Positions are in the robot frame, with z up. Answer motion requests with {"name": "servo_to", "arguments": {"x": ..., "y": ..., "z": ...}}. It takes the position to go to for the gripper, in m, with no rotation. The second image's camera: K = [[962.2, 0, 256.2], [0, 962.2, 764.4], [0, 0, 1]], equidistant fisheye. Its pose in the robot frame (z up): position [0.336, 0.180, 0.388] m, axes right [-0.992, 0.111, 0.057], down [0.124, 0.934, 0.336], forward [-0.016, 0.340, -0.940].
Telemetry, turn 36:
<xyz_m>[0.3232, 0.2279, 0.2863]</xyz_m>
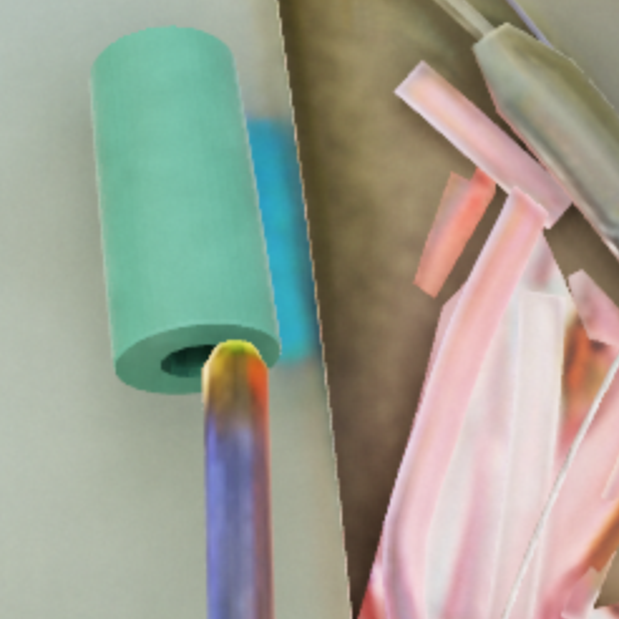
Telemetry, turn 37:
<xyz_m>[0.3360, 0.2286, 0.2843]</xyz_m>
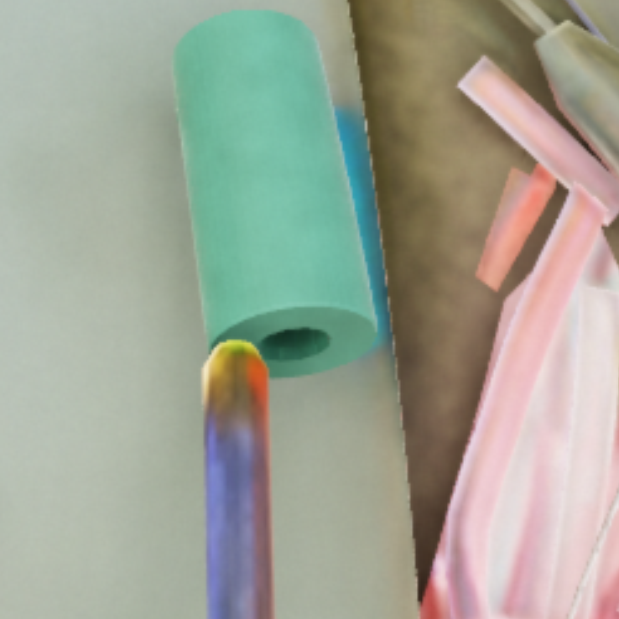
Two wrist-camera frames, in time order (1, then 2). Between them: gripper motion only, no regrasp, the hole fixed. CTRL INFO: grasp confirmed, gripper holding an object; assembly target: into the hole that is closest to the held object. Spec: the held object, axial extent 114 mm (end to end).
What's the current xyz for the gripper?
[0.3360, 0.2286, 0.2843]
